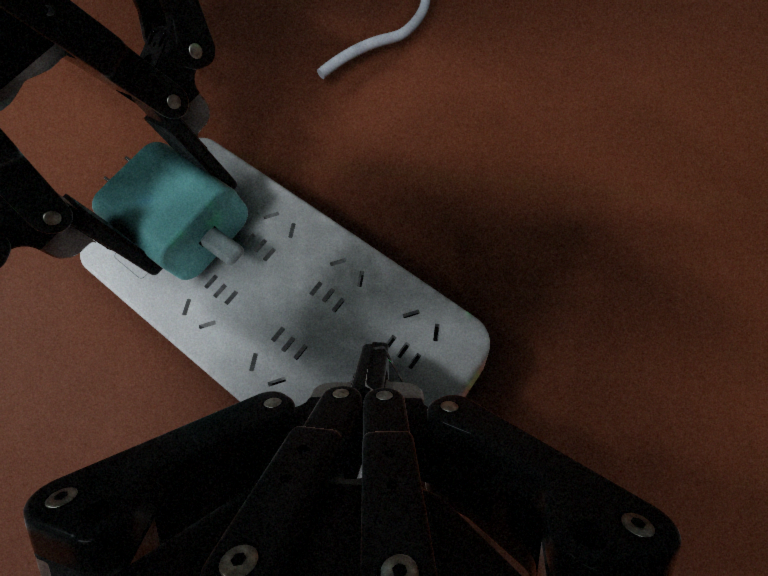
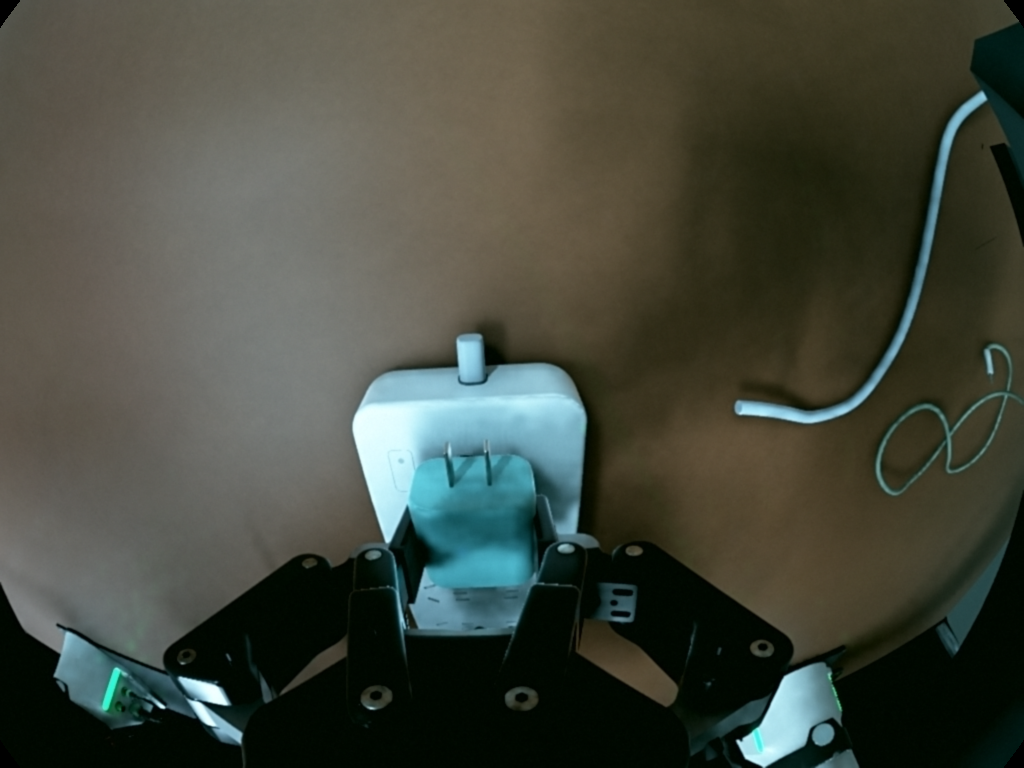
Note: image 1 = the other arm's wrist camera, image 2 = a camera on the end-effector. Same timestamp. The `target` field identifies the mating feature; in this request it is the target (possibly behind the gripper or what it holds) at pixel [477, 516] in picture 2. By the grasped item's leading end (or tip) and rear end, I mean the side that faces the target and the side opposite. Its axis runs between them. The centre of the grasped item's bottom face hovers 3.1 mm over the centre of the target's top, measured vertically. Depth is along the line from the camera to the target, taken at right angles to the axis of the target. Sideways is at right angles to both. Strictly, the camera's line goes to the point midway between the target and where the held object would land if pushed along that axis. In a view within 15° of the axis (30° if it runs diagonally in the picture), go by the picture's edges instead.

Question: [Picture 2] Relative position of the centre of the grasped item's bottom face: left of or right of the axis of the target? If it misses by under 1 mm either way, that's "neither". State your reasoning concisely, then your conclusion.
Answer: Leading end at (476, 497), target at (477, 516)
Gap along the axis ≈ 3.1 mm
Pushed straight on, it lands at (477, 492)
Its miss has a component of 0.4 px left
Scale that way ≈ 2.44 px/mm
Offset = 0.4 / 2.44 = 0.2 mm
Final answer: neither

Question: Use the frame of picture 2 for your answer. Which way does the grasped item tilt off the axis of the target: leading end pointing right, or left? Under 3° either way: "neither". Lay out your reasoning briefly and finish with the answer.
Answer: Leading end at (476, 497)
20 mm back along its center line: (476, 534)
If it were straight, that would be at (476, 534)
The difference has a component of 0.3 px left
At about 2.79 px/mm, that's 0.3 / 2.79 = 0.1 mm
Its rear end leans asin(0.1 / 20) = 0° that way
Final answer: neither

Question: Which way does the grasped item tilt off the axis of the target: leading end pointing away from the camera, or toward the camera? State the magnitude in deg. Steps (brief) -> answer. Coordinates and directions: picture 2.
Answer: If it were straight, the grasped item would be seen about 43° from end-on
It's seen about 43° from end-on
Its rear end leans 43 - 43 = 0°
Final answer: 0°

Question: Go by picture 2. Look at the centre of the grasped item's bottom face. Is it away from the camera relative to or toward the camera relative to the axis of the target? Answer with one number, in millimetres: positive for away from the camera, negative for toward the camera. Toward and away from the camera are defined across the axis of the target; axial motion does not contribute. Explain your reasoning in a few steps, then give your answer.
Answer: Picture 2: leading end at (476, 497), target at (477, 516)
Picture 1: leading end at (191, 226), target at (213, 246)
Let g be the gap along the axis, d the offset away from picture 2's camera, and s the offset to the right in picture 2
s ≈ -0.2 mm
In picture 2 it looks -7.6 mm out along the axis: 0.71 g + 0.7 d = -7.6
In picture 1 it looks 13.0 mm out along the axis: 0.58 g - 0.81 d = 13.0
Solving: g = 3.0 mm, d = -13.9 mm
Final answer: -13.9

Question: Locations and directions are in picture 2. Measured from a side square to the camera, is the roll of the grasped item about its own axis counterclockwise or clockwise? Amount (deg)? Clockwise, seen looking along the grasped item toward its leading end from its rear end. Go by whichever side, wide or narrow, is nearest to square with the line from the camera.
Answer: 6° counterclockwise
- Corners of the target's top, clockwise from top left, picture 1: (67, 253), (196, 128), (363, 239), (234, 397)
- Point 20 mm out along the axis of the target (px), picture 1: (191, 226)
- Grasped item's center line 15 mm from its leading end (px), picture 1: (173, 210)
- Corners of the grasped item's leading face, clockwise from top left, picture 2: (424, 456), (519, 451), (522, 530), (441, 534)
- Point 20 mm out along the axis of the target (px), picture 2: (477, 552)
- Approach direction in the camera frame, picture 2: [-0.06, -0.47, 0.88]
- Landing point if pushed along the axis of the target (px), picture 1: (194, 229)

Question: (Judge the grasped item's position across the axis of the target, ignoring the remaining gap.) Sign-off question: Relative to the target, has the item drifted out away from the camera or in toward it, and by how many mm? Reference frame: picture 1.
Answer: Out away from the camera, 13.9 mm

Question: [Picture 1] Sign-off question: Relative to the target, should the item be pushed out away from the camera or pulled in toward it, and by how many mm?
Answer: In toward the camera, 13.9 mm
